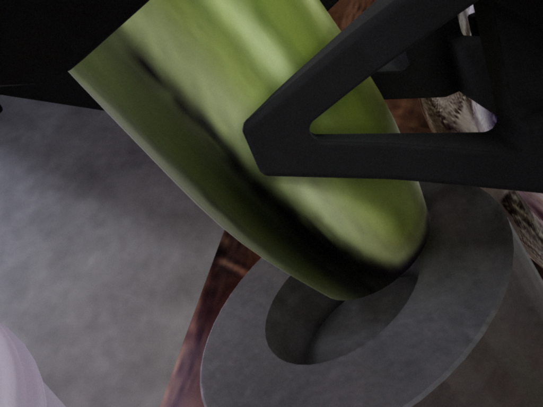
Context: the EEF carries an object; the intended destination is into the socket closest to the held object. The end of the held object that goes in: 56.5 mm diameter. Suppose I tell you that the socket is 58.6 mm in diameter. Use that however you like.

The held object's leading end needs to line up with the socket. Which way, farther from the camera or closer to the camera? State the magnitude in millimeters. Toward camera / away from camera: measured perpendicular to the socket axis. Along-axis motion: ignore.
closer, 4 mm

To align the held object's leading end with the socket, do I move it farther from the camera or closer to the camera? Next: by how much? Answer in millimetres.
closer, 4 mm

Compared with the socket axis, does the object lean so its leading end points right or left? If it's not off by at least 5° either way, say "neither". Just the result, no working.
neither

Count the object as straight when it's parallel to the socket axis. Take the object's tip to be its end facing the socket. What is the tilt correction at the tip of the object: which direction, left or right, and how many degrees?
Left, 3°
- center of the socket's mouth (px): [338, 291]
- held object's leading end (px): [372, 249]
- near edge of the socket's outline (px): [369, 340]
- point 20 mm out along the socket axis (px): [305, 249]
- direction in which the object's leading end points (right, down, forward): [0.61, 0.69, 0.39]
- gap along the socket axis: 3 mm
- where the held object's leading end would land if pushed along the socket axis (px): [376, 255]
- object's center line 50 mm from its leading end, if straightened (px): [290, 133]
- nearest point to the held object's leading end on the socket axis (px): [334, 285]
